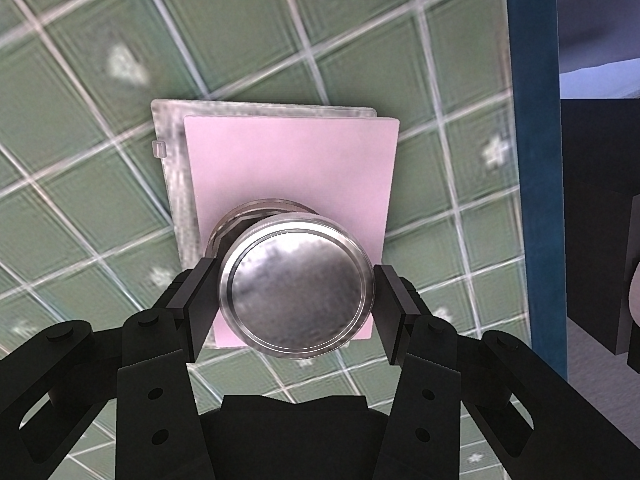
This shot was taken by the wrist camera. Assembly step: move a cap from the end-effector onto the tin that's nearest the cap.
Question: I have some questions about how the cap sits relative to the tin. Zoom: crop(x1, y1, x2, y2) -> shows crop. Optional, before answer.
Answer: crop(140, 110, 470, 440)
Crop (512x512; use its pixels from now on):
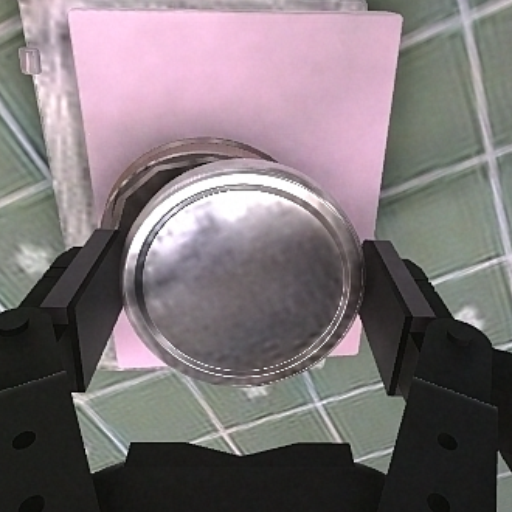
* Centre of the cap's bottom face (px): x=244, y=272
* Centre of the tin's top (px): x=208, y=251
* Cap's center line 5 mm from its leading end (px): x=244, y=280
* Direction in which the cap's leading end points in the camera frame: [-0.06, -0.30, 0.95]
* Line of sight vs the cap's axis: 26 deg
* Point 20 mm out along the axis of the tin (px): x=201, y=292
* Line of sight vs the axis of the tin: 33 deg
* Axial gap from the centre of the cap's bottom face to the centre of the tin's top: 9 mm
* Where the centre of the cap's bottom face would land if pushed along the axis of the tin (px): x=245, y=256
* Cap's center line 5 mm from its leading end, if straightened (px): x=244, y=282
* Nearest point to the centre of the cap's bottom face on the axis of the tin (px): x=205, y=267
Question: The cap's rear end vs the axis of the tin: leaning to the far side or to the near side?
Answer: Near side
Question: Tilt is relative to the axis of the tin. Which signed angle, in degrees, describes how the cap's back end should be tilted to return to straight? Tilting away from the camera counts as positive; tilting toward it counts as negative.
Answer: +9°
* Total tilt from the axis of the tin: 9 deg
